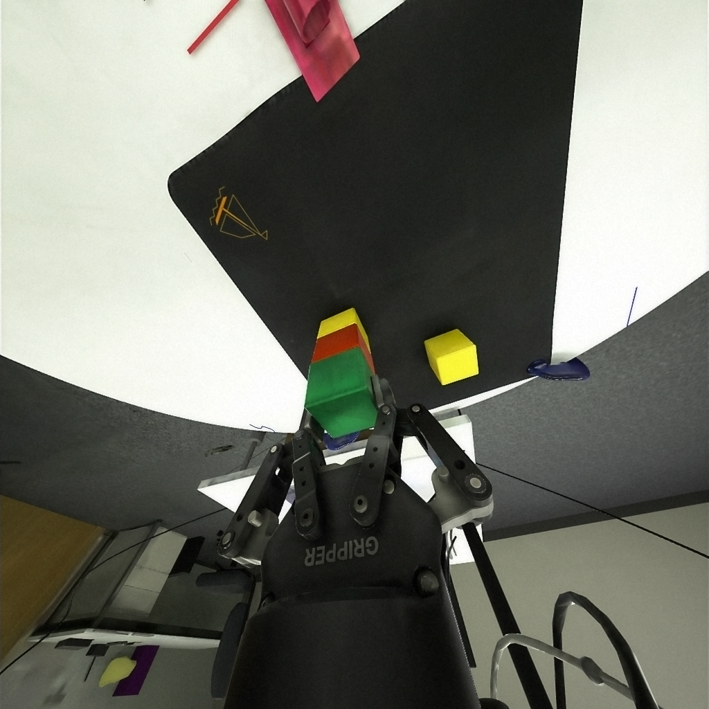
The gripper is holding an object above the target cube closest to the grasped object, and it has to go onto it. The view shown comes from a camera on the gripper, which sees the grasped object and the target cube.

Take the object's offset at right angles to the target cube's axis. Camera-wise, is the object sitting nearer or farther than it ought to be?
nearer

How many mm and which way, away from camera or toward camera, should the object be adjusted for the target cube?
3 mm away from the camera.

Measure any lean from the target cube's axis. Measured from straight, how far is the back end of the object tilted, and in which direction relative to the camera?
6°, away from the camera

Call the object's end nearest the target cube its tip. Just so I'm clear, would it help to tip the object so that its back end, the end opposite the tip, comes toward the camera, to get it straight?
Yes

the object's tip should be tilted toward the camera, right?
no

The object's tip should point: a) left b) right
b
